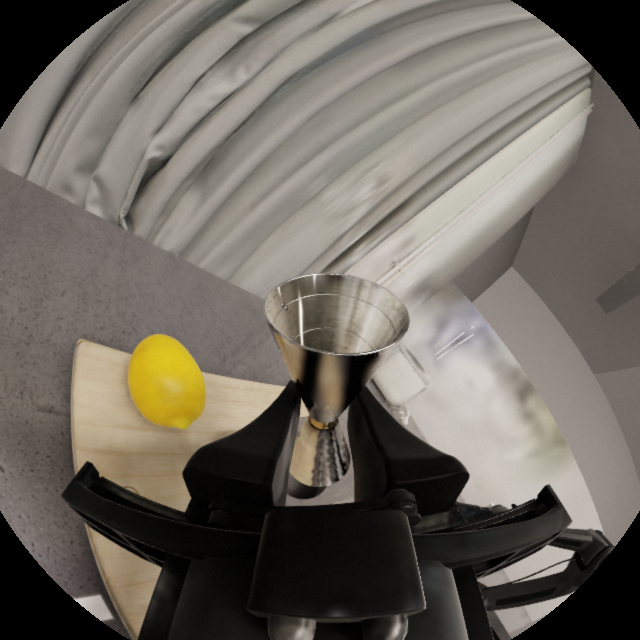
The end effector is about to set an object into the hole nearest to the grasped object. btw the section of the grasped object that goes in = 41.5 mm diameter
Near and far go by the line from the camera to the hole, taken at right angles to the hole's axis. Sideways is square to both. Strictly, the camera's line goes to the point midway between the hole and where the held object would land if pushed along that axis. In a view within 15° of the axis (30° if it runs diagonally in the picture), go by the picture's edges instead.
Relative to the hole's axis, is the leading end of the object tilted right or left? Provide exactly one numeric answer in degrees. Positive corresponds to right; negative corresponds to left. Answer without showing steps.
11

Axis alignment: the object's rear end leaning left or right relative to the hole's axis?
Left

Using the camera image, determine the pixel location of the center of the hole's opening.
(302, 473)

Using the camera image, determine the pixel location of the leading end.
(318, 457)

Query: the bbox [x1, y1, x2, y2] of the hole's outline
[274, 448, 329, 499]

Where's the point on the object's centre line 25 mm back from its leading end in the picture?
(320, 439)

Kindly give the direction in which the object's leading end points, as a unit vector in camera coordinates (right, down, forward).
[-0.06, 0.81, 0.58]

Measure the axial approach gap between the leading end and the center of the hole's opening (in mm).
39.1

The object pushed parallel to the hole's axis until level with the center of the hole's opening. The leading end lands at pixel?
(304, 474)

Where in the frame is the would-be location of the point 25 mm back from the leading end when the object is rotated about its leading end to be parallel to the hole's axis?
(329, 441)
